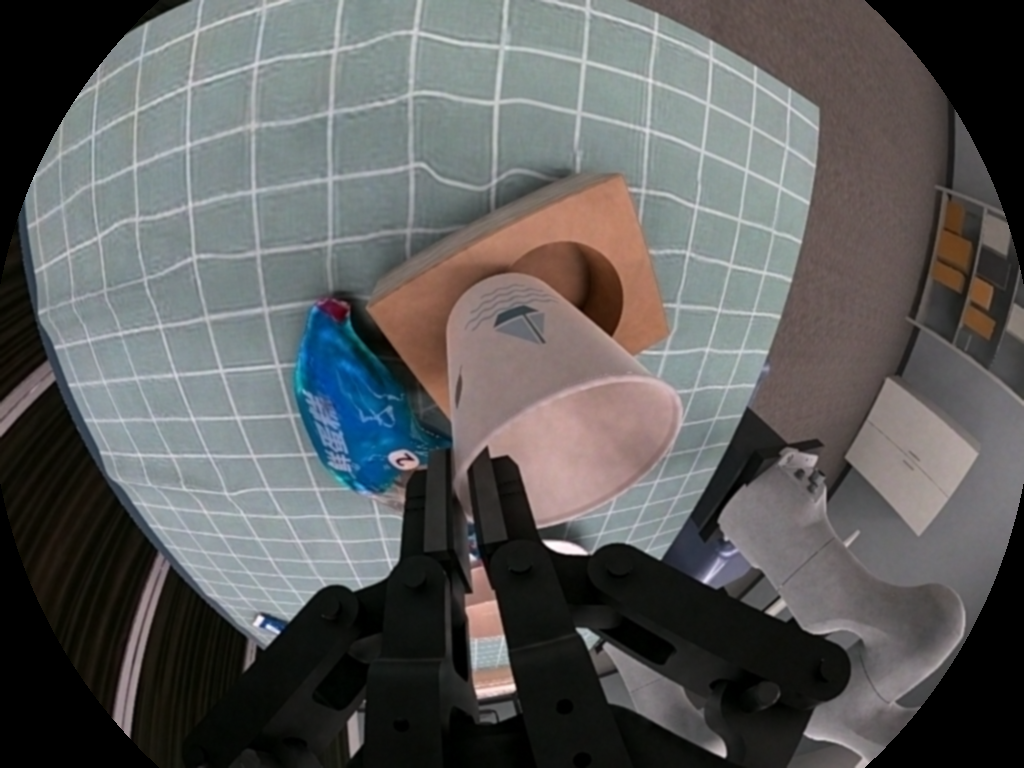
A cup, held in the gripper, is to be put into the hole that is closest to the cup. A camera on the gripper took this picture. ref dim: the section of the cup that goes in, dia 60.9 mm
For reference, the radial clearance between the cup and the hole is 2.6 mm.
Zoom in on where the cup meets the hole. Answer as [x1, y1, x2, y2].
[240, 170, 640, 570]
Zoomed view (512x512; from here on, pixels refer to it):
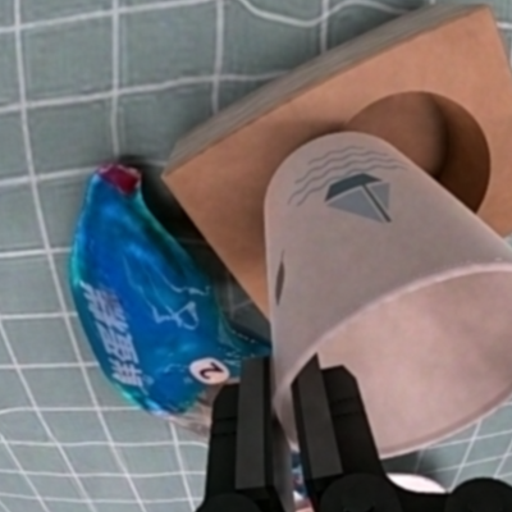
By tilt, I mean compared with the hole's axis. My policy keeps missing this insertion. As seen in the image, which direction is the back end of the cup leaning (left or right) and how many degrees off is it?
Right, 4 degrees
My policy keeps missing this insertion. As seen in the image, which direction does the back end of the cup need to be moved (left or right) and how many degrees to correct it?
Left, 4 degrees
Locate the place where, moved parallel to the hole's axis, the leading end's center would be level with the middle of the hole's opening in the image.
(334, 191)
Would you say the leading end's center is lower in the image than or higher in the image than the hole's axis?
lower
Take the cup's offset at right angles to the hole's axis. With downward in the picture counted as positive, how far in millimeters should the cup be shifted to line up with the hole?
-2.1 mm
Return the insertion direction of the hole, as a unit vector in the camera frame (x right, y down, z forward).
[-0.22, -0.51, 0.83]
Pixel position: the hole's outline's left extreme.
(322, 186)
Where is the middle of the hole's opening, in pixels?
(411, 179)
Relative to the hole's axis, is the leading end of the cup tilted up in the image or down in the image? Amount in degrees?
up, 12°
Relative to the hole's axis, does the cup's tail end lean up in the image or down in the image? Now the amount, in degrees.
down, 12°
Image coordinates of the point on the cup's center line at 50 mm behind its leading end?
(390, 300)
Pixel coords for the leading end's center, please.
(338, 197)
